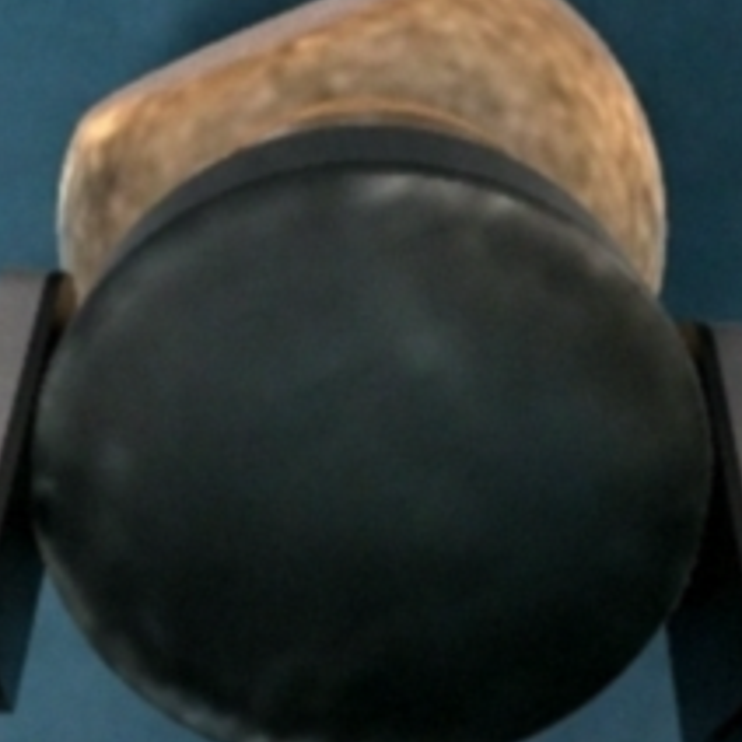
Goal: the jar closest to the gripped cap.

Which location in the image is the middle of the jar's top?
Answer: [370, 344]
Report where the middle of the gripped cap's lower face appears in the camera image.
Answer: [366, 418]
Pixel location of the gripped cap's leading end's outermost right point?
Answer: [669, 398]
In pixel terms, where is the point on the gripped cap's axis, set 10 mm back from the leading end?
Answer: [369, 465]
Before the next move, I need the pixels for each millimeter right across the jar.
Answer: 8.8
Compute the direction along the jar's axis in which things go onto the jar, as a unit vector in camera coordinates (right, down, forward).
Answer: [0.00, -0.22, 0.98]
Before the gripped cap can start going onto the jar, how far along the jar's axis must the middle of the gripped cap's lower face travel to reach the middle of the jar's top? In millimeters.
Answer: 9.1 mm
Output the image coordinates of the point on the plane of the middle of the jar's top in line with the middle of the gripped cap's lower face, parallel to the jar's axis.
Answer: [364, 385]
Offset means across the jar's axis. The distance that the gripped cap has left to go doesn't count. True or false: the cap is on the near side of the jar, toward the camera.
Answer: False
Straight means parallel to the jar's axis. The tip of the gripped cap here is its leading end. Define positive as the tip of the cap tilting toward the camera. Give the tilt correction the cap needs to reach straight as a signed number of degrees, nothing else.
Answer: -3
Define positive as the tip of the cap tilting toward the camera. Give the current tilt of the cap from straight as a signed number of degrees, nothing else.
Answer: 3
